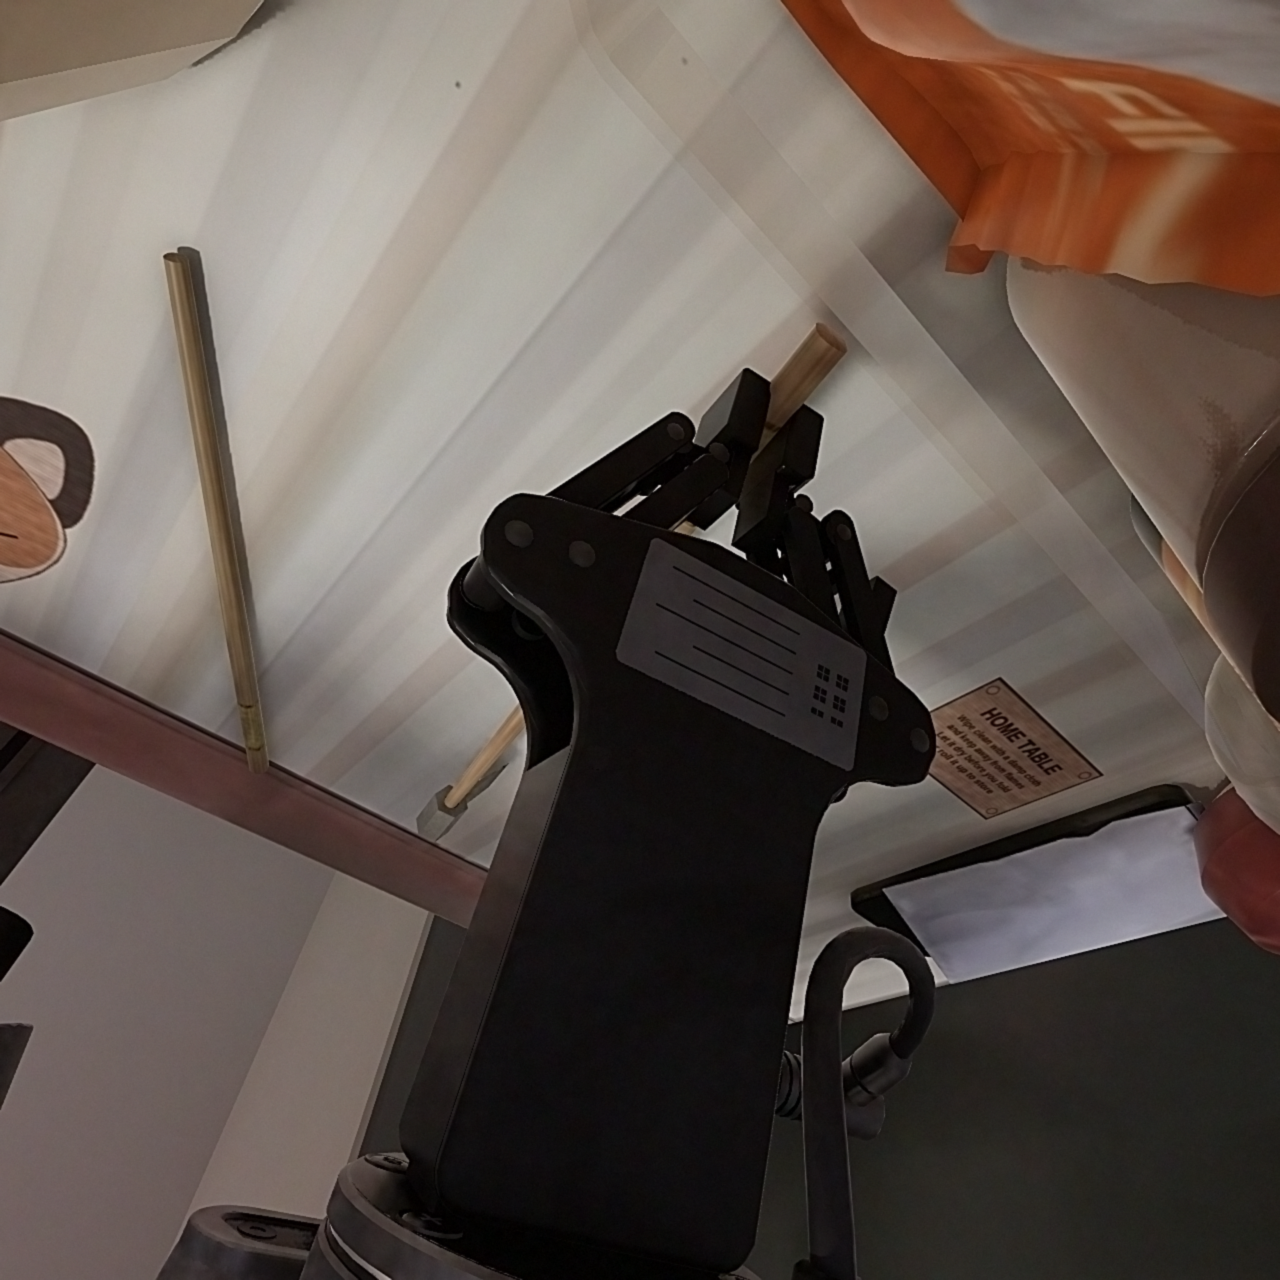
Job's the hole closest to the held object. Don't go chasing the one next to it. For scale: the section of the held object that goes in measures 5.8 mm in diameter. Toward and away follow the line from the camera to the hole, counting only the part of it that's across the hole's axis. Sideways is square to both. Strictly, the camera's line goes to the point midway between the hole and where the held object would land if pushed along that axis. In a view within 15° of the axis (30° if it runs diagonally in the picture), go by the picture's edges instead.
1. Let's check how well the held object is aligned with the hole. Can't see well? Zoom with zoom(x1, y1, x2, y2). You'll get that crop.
zoom(410, 750, 510, 850)
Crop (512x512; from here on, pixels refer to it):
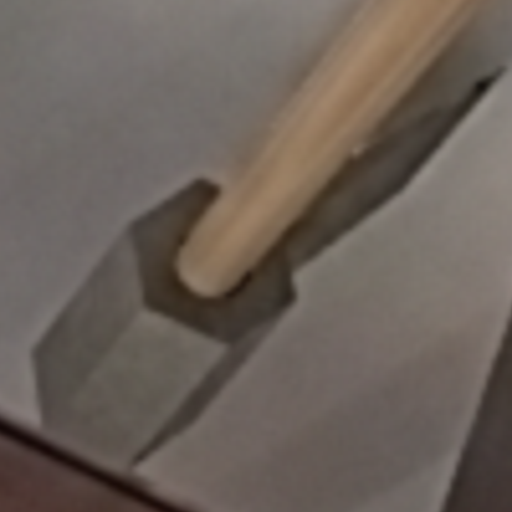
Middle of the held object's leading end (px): (208, 265)
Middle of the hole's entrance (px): (214, 260)
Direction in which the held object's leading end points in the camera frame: [-0.49, 0.54, 0.68]
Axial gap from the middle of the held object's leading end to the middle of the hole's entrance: 1.4 mm
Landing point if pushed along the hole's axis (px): (202, 272)
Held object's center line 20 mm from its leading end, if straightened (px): (297, 153)
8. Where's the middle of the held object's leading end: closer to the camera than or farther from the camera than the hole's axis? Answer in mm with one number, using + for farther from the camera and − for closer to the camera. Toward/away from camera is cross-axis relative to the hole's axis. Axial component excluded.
-1.5
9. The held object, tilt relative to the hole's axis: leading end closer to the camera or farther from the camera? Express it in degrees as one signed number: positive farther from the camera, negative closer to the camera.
4
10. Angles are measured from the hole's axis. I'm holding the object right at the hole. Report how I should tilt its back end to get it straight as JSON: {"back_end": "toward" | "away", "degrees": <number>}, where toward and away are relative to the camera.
{"back_end": "away", "degrees": 4}
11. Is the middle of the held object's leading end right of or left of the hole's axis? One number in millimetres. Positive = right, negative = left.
-0.1
